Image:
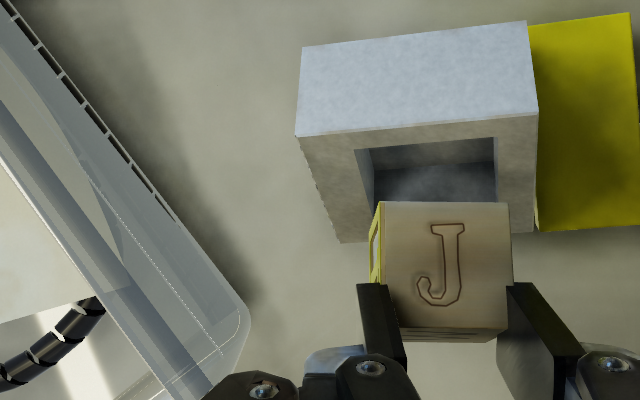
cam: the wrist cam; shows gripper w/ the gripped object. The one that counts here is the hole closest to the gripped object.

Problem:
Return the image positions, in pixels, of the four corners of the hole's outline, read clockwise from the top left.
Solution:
(351, 149), (497, 136), (500, 211), (373, 220)

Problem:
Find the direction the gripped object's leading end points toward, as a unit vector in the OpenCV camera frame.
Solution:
[0.01, -0.95, 0.30]

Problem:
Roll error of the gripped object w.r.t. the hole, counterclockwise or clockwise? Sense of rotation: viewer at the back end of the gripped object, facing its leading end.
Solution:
clockwise

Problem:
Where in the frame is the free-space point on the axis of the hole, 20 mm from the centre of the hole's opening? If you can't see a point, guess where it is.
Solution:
(432, 249)

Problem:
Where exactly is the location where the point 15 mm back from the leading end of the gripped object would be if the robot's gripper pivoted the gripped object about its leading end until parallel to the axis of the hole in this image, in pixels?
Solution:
(435, 272)

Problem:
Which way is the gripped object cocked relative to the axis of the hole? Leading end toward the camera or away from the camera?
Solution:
toward

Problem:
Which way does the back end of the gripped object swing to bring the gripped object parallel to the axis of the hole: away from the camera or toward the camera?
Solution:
toward

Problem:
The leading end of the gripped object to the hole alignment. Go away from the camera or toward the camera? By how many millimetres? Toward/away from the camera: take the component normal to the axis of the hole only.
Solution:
3 mm away

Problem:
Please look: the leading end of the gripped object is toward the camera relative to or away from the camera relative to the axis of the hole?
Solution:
toward

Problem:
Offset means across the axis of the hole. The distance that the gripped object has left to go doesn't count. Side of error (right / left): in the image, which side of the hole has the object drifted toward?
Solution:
Right

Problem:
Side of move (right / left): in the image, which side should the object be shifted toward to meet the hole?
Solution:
Left

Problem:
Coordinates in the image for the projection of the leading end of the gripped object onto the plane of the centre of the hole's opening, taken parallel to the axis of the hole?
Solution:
(432, 175)

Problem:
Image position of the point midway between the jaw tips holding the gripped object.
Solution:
(441, 323)

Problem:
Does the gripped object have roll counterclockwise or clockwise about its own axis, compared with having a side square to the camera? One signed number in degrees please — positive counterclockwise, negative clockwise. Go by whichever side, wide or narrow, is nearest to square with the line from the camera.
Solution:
-9

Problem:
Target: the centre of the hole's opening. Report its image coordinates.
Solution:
(429, 182)

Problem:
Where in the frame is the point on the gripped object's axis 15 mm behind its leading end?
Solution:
(435, 277)

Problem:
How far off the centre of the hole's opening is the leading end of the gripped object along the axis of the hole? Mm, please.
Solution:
13 mm

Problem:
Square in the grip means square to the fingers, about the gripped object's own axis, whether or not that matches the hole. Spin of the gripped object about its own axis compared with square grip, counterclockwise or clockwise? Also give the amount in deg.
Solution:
1 degree counterclockwise

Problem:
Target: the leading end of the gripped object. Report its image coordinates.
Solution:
(433, 218)

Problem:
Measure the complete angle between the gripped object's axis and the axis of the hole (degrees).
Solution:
15
